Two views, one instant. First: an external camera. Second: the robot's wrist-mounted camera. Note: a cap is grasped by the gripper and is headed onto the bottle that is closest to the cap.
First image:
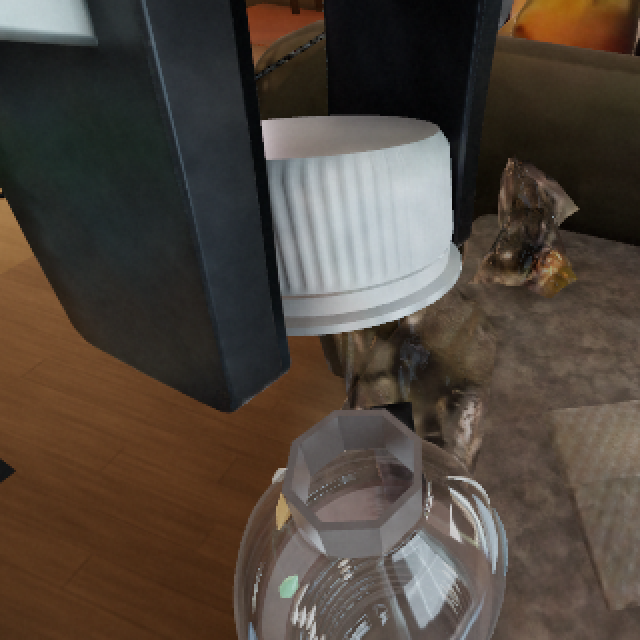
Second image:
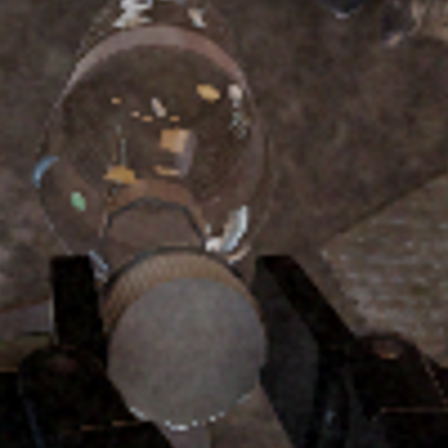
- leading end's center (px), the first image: [335, 271]
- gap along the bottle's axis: 37.4 mm
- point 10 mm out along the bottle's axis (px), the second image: [151, 266]
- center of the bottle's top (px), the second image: [151, 247]
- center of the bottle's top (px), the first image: [355, 463]
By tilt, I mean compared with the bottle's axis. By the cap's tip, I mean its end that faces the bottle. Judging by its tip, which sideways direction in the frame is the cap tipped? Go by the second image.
Left
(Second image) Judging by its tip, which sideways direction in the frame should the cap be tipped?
Right
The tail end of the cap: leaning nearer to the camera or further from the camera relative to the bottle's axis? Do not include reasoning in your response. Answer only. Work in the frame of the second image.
nearer
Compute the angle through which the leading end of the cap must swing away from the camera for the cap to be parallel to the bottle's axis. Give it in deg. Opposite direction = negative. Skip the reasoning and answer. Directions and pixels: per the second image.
-10
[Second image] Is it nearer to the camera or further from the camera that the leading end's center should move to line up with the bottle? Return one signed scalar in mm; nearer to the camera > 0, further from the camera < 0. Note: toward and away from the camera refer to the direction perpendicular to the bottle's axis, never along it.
-1.5
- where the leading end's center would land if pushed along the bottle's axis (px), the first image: [363, 439]
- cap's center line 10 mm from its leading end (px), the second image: [182, 342]
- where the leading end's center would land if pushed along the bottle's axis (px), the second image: [173, 241]
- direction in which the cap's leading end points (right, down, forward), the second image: [-0.02, -0.19, 0.98]
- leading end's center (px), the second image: [173, 323]
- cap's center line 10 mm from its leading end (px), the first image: [320, 187]
